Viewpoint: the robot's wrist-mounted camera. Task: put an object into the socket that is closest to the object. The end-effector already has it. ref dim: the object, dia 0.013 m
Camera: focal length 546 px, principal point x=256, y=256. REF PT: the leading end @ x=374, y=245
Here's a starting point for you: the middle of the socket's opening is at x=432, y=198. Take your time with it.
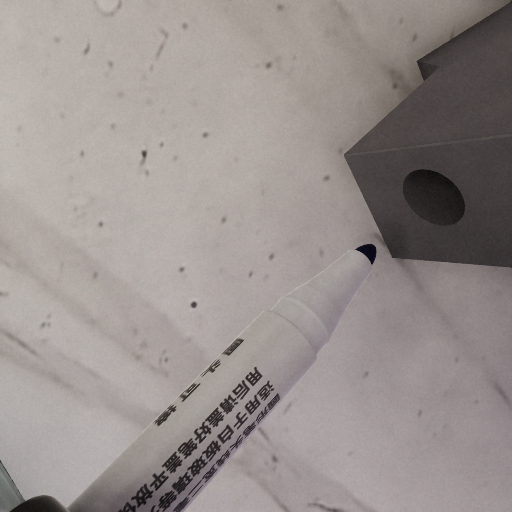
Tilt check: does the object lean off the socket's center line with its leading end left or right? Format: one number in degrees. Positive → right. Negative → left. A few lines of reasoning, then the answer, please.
Leading end at x=374, y=245
50 mm back along its center line: x=197, y=434
If it were straight, that would be at x=198, y=435
The difference has a component of 1.5 px left
At about 6.3 px/mm, that's 1.5 / 6.3 = 0.2 mm
Its tail end leans asin(0.2 / 50) = 0° that way
=> 0

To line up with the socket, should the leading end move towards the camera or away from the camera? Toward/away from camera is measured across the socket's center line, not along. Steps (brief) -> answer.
Leading end at x=374, y=245, socket at x=432, y=198
Gap along the axis ≈ 23.6 mm
Pushed straight in, it lands at x=435, y=179
Its miss has a component of 16.0 px towards the camera
Scale that way ≈ 3.21 px/mm
Offset = 16.0 / 3.21 = 5.0 mm
=> away

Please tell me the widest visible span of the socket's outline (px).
69 px

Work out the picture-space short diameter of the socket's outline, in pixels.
47 px

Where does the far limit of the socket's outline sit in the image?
x=417, y=214

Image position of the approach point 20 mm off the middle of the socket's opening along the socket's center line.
x=383, y=252

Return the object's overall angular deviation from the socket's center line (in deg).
0 deg

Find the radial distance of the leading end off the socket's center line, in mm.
5.5 mm
